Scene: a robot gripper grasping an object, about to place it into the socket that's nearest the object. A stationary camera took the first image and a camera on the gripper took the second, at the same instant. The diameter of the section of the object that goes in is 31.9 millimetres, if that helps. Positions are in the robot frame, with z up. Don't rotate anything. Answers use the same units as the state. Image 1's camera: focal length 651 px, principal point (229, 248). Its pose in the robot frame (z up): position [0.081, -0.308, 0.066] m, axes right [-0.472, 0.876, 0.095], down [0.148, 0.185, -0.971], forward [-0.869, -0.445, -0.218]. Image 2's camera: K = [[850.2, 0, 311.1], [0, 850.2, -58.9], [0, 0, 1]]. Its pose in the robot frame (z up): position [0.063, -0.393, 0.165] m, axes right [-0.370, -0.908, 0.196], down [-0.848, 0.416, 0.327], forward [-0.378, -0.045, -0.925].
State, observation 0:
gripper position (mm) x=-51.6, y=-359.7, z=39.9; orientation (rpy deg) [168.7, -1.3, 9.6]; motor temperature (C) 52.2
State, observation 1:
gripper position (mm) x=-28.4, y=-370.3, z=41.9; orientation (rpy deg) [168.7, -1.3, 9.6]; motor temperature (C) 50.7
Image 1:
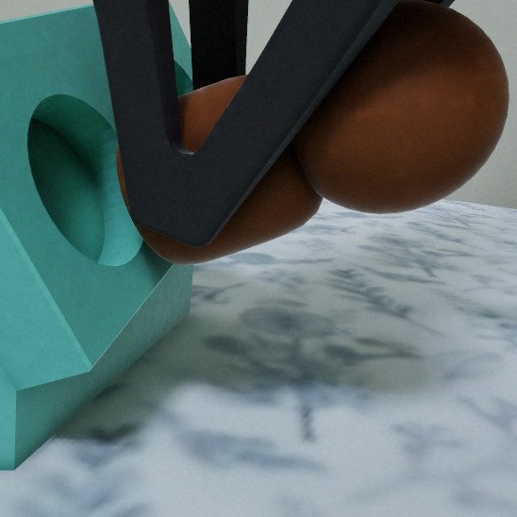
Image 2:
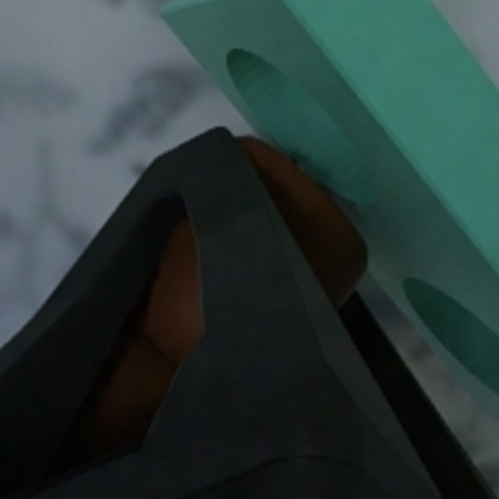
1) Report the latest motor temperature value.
50.7 C

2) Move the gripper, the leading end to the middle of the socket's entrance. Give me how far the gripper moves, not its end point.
x=14.7, y=-4.2, z=3.1
